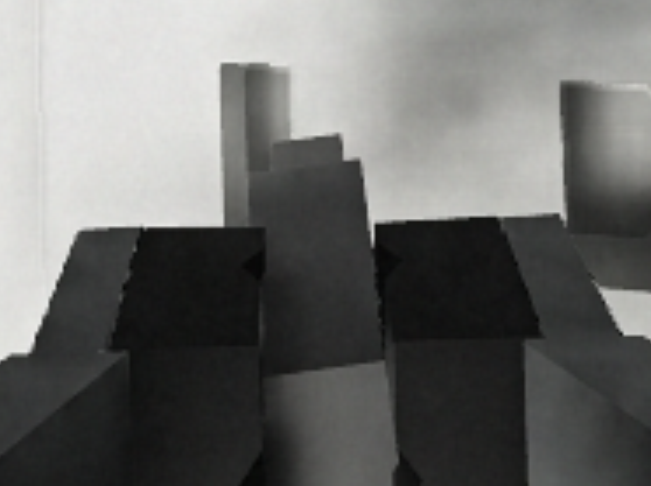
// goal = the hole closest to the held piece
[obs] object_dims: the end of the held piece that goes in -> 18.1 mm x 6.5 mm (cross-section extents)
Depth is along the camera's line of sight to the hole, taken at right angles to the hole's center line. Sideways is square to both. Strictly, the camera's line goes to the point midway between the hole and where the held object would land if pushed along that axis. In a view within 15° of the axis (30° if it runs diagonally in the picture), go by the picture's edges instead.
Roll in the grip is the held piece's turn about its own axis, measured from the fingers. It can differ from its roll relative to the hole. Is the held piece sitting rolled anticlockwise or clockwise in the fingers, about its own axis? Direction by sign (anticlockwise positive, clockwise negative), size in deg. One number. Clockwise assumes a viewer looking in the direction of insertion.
6

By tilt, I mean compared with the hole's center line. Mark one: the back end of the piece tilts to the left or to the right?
right

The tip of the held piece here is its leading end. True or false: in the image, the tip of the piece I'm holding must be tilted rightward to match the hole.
True

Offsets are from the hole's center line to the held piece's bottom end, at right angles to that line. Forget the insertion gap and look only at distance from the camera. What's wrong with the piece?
Too close to the camera.

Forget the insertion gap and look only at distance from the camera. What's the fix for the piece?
Move it away from the camera.

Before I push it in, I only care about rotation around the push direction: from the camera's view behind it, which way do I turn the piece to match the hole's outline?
Clockwise

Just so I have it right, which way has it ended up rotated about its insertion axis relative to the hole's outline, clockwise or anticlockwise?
Anticlockwise

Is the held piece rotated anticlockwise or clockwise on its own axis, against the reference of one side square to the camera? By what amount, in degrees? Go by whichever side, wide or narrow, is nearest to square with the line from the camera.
anticlockwise, 5°

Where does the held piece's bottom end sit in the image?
(319, 237)

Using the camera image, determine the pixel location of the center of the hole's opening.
(257, 162)

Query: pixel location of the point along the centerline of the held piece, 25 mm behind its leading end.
(328, 435)

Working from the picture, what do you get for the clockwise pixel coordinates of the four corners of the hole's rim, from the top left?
(218, 62), (289, 65), (296, 264), (224, 258)

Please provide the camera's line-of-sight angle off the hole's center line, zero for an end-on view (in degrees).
27°

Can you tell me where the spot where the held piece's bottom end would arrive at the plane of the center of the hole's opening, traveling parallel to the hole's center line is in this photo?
(345, 170)
